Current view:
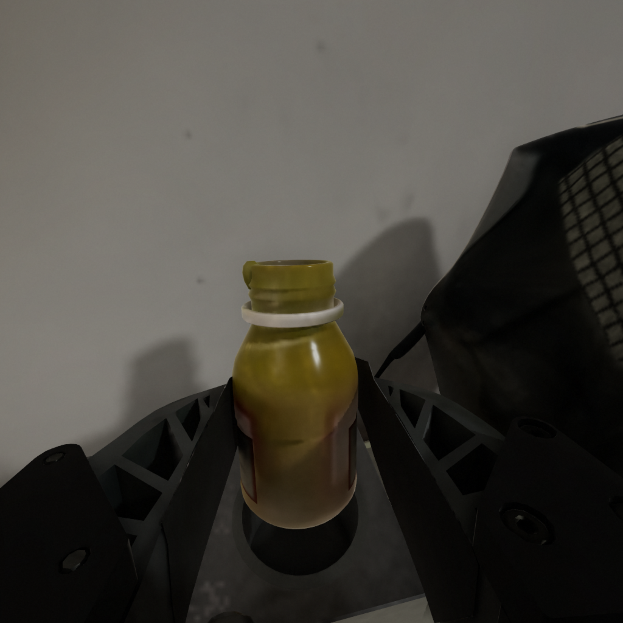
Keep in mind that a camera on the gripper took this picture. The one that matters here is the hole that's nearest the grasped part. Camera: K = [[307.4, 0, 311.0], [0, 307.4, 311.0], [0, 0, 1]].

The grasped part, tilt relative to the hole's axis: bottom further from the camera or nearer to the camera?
Nearer
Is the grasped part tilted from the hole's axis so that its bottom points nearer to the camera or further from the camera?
Nearer
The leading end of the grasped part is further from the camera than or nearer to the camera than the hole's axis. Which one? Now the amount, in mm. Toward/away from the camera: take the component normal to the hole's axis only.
Nearer, 2.9 mm
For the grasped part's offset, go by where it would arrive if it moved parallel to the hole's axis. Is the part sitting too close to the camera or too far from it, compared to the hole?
Too close
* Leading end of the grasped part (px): [299, 482]
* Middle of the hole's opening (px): [300, 506]
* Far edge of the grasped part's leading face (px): [299, 447]
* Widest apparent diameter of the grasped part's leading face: 109 px
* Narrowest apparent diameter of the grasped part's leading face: 84 px
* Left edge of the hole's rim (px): [242, 508]
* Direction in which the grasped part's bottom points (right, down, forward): [0.02, 0.97, 0.23]
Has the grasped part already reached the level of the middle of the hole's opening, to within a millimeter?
No
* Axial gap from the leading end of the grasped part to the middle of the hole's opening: 18.8 mm
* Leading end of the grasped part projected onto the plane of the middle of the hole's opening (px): [299, 513]
